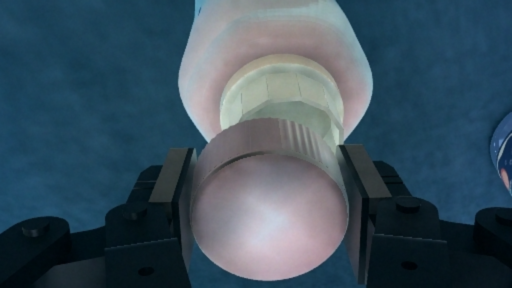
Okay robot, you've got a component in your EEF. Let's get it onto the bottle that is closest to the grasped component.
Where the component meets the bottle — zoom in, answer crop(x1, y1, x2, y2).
crop(90, 18, 360, 288)
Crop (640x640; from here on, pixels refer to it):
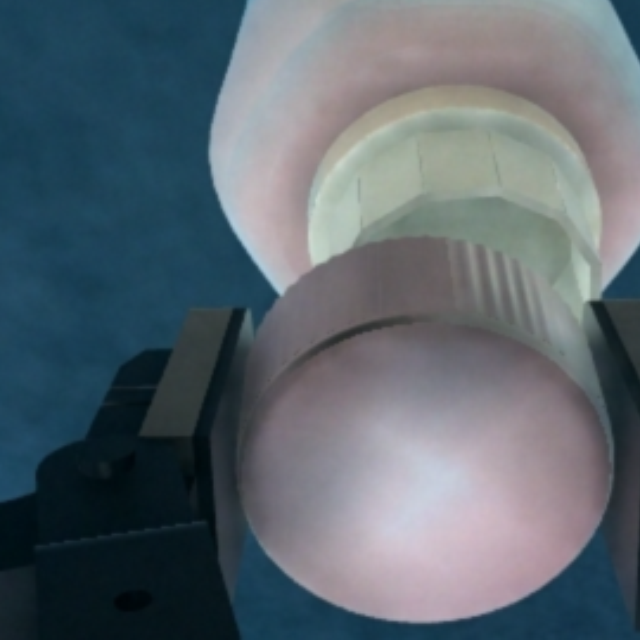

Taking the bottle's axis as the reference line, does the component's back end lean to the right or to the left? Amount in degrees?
1 degree left

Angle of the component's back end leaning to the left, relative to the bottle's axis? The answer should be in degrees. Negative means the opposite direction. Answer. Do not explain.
1

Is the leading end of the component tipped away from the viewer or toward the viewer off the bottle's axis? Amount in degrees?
6 degrees away

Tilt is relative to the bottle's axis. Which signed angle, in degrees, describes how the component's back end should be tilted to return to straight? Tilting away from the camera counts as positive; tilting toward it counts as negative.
+6°
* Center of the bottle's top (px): [466, 304]
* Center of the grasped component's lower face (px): [418, 390]
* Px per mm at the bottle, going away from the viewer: 6.6
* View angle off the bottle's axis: 36 degrees
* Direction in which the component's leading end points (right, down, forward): [-0.02, -0.48, 0.88]
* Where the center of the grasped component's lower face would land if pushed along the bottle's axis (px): [410, 313]
